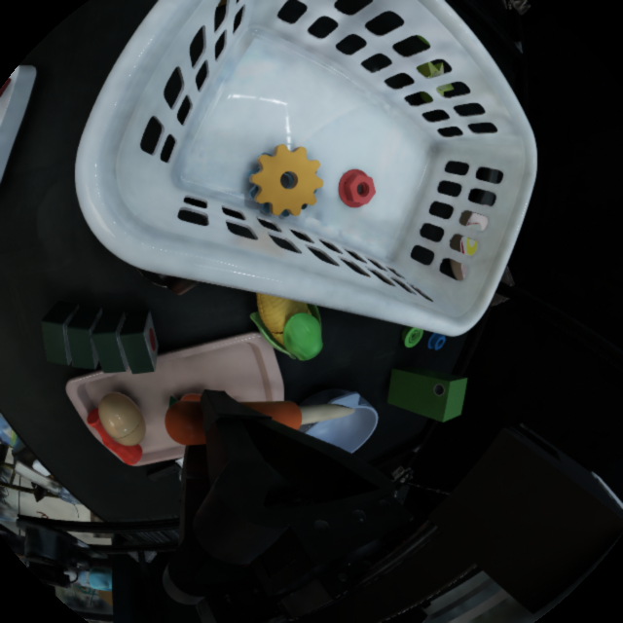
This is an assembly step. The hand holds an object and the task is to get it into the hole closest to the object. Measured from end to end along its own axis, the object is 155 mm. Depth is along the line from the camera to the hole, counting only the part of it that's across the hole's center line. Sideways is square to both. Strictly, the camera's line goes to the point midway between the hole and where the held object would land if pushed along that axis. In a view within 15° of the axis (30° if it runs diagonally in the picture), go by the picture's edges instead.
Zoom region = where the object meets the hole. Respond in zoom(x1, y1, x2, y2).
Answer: zoom(260, 330, 460, 530)
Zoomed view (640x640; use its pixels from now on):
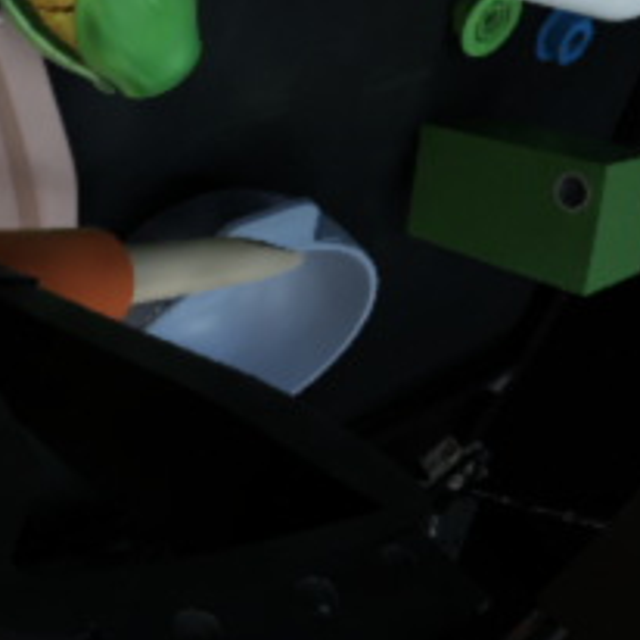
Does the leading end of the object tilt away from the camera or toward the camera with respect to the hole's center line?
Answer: away
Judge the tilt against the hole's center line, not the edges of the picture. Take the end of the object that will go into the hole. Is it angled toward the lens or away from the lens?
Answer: Away from the lens
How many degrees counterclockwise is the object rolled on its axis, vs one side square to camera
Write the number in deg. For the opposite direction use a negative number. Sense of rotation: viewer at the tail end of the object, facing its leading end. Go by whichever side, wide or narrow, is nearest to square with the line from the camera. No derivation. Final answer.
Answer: -26
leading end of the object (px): [282, 252]
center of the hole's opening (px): [571, 192]
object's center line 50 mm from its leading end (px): [172, 268]
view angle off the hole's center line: 32 deg
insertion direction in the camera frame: [0.85, 0.10, 0.51]
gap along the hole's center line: 152 mm
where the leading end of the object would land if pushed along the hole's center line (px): [581, 194]
